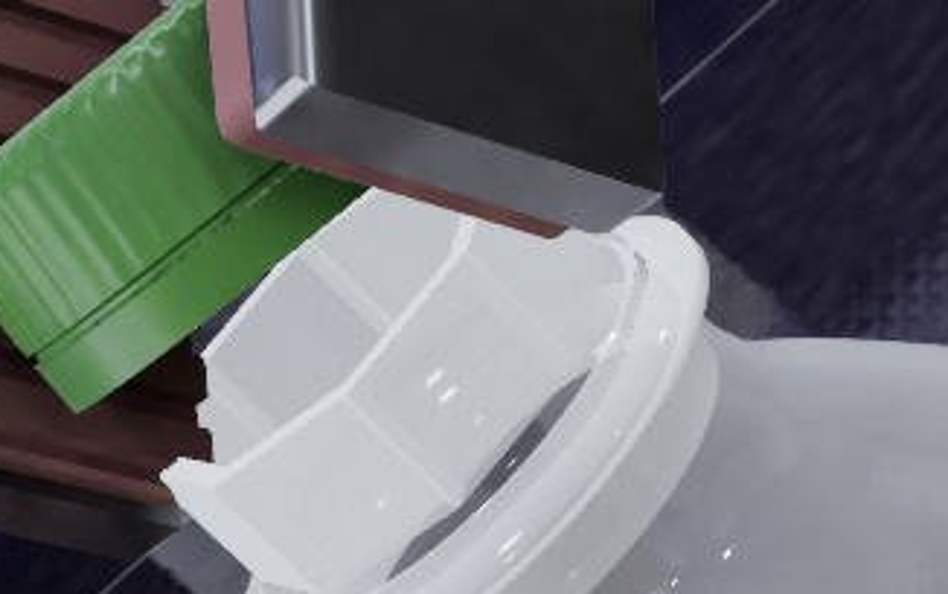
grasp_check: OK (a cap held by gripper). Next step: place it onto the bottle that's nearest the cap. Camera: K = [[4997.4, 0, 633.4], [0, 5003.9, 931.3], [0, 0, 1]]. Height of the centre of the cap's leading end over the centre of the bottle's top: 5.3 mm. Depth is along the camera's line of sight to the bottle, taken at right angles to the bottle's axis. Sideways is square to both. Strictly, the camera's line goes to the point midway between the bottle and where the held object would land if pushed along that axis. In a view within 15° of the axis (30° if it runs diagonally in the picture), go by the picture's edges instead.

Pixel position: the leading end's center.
[309, 221]
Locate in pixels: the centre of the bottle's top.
[322, 312]
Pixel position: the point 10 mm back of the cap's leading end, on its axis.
[177, 55]
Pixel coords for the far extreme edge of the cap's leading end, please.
[293, 219]
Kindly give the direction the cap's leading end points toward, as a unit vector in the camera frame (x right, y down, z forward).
[0.62, 0.76, 0.19]
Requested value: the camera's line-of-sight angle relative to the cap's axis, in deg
88 degrees
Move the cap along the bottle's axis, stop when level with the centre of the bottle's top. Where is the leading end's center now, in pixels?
[386, 296]
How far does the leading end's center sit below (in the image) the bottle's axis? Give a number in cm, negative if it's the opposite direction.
-0.27
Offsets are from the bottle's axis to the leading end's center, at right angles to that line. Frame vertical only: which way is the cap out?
Toward the top
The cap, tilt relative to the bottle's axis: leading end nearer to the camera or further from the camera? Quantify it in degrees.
Nearer, 14 degrees
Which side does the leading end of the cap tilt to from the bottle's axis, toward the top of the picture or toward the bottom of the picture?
Down
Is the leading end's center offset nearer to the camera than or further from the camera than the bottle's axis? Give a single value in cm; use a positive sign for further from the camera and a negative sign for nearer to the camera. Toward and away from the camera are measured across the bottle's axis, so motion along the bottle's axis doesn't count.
-0.57
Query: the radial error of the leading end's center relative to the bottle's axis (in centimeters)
0.63 cm
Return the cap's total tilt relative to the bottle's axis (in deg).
15 degrees
